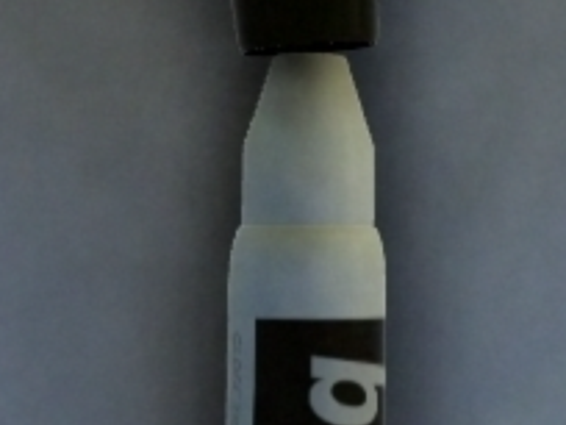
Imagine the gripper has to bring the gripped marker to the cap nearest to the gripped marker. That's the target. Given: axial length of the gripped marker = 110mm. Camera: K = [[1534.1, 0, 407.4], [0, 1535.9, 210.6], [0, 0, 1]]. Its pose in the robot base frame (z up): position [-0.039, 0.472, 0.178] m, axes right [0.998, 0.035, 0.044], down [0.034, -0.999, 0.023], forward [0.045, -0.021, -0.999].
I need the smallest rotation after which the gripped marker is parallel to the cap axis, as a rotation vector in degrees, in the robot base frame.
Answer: [4, 0, 5]
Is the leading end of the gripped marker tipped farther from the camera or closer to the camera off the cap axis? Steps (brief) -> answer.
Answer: If it were straight, the gripped marker would be seen about 86° from end-on
It's seen about 82° from end-on
Its rear end leans 86 - 82 = 4° closer to the camera, so its leading end points farther from the camera
Answer: Farther
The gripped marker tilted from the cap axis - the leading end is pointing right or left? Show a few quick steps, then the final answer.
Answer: Leading end at x=309, y=57
30 mm back along its center line: x=306, y=330
If it were straight, that would be at x=332, y=327
The difference has a component of 25.5 px left
At about 9.08 px/mm, that's 25.5 / 9.08 = 2.8 mm
Its rear end leans asin(2.8 / 30) = 5° that way, so its leading end points right
Answer: Right
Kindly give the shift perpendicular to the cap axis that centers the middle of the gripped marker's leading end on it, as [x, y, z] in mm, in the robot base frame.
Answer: [0.0, 0.0, 1.7]
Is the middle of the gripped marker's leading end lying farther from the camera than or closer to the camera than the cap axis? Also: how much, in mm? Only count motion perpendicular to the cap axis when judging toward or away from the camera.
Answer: Hard to tell from this view: somewhere between 1.0 mm closer and 14.0 mm farther. I'd look again from closer, or from another side.
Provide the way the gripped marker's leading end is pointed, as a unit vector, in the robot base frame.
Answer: [-0.02, 1.00, -0.06]
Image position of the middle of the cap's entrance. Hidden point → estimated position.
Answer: x=308, y=46
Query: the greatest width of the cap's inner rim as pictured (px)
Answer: 134
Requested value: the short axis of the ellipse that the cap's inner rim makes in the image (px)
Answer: 11
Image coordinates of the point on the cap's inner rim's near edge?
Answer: x=308, y=40
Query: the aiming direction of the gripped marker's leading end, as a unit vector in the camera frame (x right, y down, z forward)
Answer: [0.01, -1.00, 0.04]
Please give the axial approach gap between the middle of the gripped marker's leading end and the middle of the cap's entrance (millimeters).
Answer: 1.1
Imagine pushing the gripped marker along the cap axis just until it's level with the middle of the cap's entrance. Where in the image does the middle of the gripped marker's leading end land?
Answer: x=309, y=48
